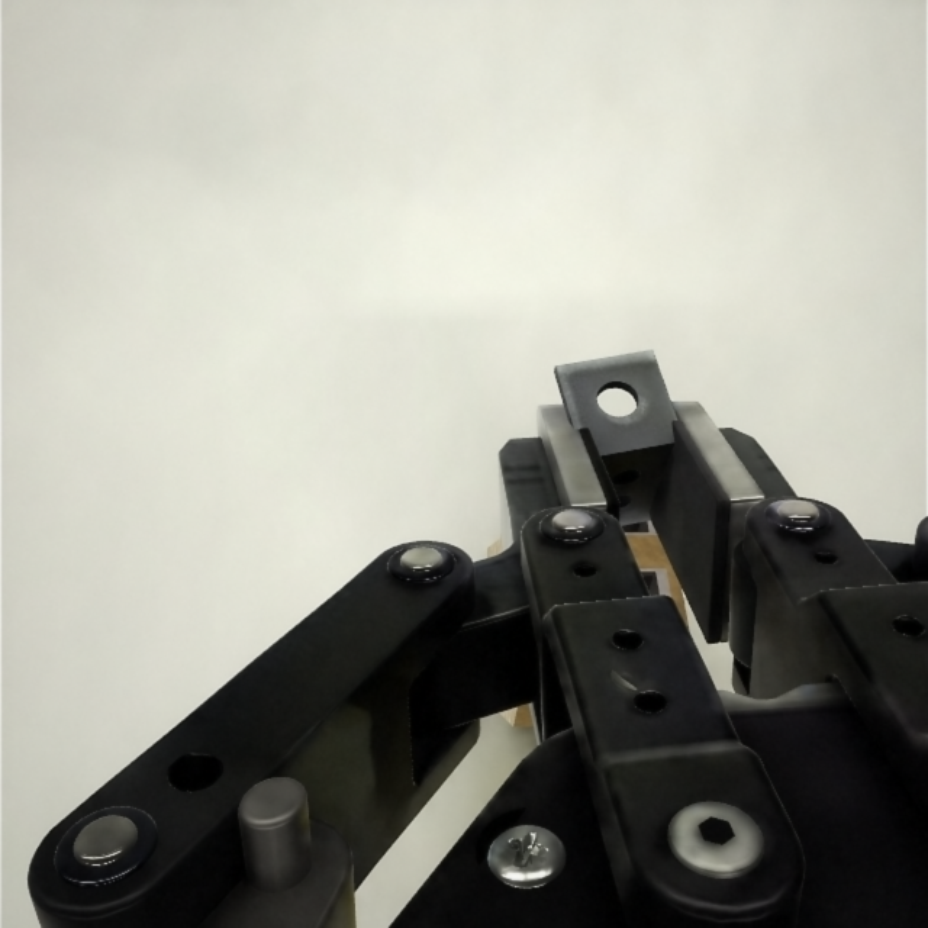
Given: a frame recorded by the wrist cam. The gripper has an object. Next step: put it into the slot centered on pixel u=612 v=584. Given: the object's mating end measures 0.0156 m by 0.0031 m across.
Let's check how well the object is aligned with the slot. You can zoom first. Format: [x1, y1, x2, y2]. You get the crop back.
[440, 370, 760, 690]
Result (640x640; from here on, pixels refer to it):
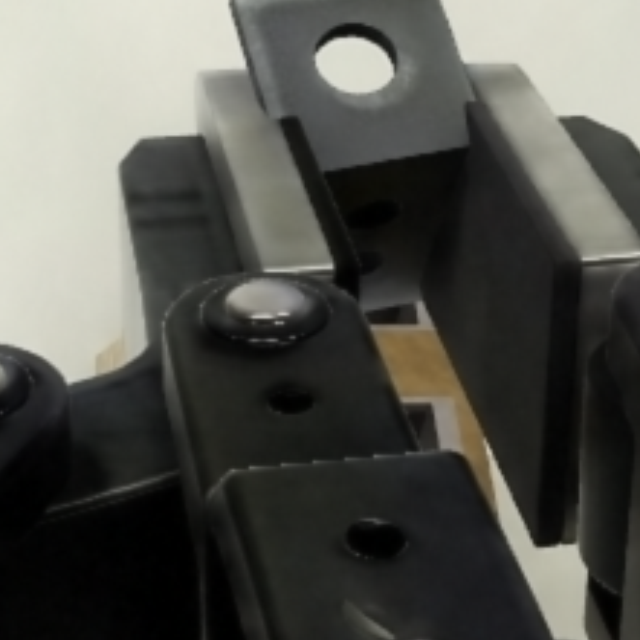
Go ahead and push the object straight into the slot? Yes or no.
No. Swing the object's back end 7° away from the viewer, pivoting on its leading end. Twist it 9° clockwise, as seen from its back end. Move the object 4.0 mm to the right and 6.0 mm away from the viewer. Then guide it straight in.
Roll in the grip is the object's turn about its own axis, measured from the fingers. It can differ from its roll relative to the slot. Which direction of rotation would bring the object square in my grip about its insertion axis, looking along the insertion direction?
Clockwise
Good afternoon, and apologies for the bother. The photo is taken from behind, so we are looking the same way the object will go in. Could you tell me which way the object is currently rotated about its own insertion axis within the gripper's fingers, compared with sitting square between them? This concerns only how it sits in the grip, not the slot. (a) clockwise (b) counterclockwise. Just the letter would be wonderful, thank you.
b
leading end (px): (337, 300)
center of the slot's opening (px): (345, 428)
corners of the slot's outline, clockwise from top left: (250, 405), (432, 402), (440, 452), (256, 455)
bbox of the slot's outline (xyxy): [250, 402, 440, 455]
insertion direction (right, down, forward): [-0.05, 0.58, 0.81]
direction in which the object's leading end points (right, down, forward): [-0.01, 0.48, 0.88]
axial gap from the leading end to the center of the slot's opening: 29.7 mm
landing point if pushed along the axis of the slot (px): (289, 466)
